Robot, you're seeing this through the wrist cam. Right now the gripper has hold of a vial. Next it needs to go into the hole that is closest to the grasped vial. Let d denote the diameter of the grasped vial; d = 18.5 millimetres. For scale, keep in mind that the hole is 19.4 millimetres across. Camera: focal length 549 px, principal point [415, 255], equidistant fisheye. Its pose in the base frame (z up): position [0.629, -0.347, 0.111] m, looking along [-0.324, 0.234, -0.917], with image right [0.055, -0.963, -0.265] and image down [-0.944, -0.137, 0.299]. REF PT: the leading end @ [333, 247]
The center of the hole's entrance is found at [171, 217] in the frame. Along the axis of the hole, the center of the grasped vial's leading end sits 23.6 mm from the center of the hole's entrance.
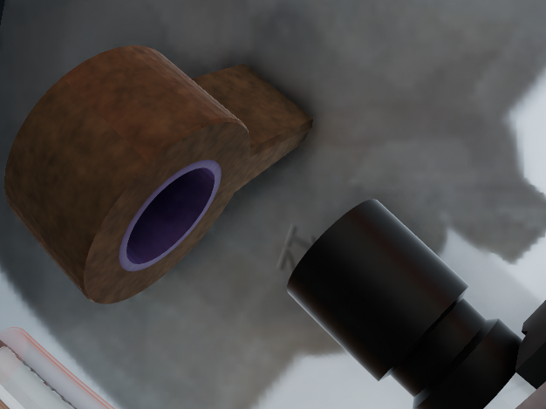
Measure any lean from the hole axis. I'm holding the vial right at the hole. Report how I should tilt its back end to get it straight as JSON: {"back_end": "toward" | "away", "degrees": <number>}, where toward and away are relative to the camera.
{"back_end": "away", "degrees": 6}

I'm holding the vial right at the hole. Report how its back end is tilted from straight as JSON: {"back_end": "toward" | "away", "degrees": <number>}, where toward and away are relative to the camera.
{"back_end": "toward", "degrees": 6}

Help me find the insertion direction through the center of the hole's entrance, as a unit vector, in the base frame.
[0.56, 0.83, 0.00]

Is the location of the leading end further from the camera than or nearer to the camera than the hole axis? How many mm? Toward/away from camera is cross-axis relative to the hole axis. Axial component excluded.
nearer, 4.1 mm

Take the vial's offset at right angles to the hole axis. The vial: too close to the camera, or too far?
Too close

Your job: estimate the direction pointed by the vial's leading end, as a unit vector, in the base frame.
[0.56, 0.82, -0.12]

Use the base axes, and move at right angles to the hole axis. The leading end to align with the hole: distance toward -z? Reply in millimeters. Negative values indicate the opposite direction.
-3.6

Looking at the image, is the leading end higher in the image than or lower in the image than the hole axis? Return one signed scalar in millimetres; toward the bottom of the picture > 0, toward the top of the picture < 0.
-12.9

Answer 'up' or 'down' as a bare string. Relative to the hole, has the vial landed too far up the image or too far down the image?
up
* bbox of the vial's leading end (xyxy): [286, 199, 378, 293]
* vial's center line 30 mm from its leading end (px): [486, 391]
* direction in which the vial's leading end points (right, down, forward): [-0.73, -0.68, 0.12]
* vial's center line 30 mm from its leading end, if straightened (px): [491, 379]
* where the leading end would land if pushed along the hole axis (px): [218, 148]
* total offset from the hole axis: 13.5 mm
